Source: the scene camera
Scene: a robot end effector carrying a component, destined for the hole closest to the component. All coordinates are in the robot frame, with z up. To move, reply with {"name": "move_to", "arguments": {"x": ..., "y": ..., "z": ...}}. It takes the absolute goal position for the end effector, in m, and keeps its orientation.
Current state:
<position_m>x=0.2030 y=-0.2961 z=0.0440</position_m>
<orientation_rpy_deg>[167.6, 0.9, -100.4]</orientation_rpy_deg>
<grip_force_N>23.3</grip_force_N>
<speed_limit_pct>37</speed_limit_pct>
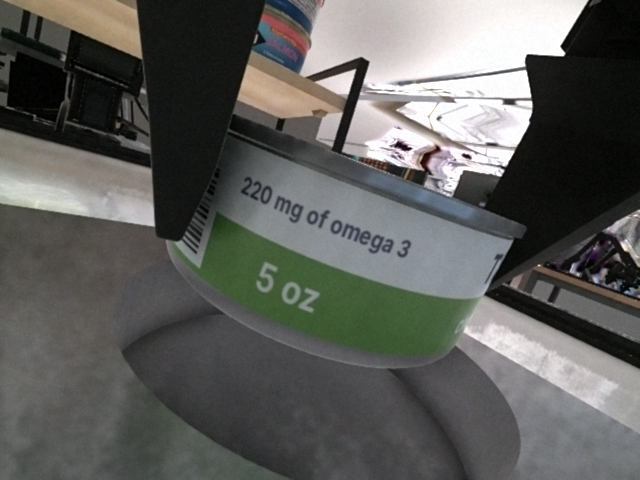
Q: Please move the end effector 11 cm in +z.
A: {"name": "move_to", "arguments": {"x": 0.2030, "y": -0.2961, "z": 0.1540}}
